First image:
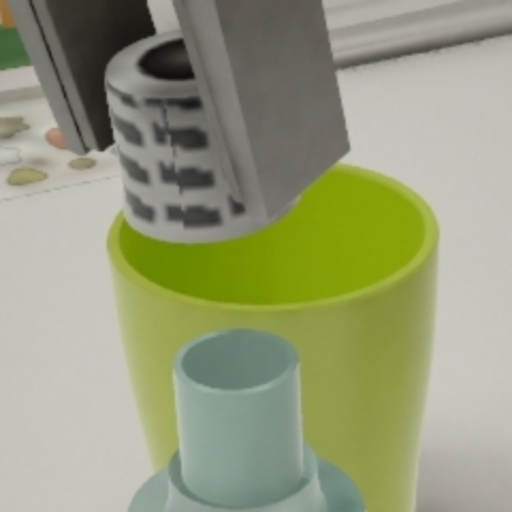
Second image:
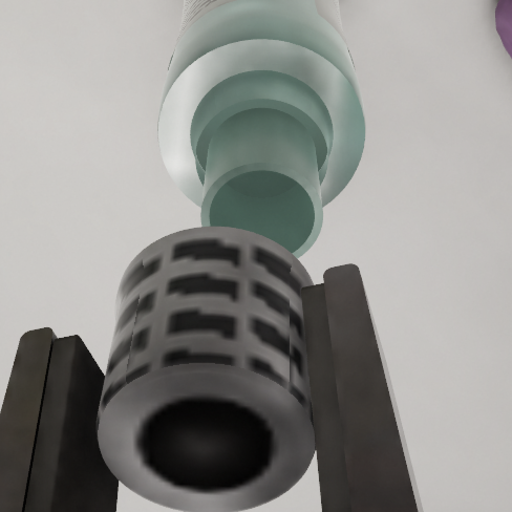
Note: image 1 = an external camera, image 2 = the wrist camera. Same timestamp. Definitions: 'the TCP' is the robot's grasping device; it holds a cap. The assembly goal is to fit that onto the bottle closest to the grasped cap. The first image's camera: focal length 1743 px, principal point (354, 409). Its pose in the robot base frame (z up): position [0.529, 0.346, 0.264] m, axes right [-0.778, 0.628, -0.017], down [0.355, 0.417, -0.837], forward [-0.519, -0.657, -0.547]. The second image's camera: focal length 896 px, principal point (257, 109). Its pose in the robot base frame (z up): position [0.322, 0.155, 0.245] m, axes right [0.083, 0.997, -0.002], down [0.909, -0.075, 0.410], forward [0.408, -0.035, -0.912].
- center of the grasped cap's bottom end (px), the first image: (212, 198)
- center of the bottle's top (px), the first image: (235, 360)
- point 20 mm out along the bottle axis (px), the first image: (228, 248)
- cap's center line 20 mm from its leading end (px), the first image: (193, 78)
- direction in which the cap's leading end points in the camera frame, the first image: [0.10, 0.81, 0.57]
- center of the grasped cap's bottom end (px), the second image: (217, 307)
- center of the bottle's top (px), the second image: (261, 217)
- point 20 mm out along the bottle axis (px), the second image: (262, 289)
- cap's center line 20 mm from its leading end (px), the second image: (208, 423)
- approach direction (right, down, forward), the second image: [0.00, -0.41, 0.91]
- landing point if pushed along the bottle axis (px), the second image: (224, 210)
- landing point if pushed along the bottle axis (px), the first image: (222, 342)
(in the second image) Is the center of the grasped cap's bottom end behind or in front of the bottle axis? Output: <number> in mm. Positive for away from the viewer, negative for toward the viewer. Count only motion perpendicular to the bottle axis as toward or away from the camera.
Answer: -1.0
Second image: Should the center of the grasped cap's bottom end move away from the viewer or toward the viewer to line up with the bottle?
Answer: away
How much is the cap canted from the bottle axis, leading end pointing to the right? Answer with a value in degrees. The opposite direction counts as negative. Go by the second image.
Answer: 1
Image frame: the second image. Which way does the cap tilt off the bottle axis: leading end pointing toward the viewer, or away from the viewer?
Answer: toward
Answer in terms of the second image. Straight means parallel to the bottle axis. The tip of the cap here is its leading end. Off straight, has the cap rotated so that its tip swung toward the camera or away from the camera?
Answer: Toward the camera
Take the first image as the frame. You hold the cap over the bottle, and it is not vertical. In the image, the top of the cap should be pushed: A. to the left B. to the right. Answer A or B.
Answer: B
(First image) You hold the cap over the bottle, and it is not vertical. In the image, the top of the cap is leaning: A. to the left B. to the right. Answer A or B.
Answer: A
